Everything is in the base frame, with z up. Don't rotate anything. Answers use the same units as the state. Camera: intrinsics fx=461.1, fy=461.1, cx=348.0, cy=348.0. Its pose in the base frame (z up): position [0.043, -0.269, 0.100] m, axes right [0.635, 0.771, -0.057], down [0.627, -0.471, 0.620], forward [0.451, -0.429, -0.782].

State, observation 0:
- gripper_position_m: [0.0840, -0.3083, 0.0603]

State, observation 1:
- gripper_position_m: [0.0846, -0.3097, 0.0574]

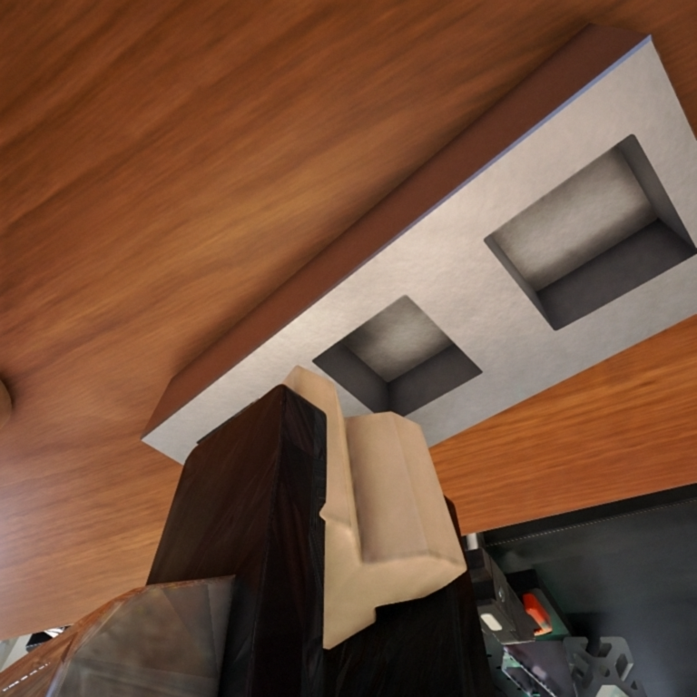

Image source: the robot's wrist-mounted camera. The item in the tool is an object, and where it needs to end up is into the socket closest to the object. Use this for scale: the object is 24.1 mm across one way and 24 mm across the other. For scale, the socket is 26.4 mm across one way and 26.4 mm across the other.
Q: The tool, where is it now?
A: [0.0846, -0.3097, 0.0574]

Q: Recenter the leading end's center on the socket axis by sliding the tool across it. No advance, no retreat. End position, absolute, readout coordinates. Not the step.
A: [0.0976, -0.3028, 0.0574]

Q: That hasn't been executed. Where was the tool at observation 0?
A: [0.0840, -0.3083, 0.0603]
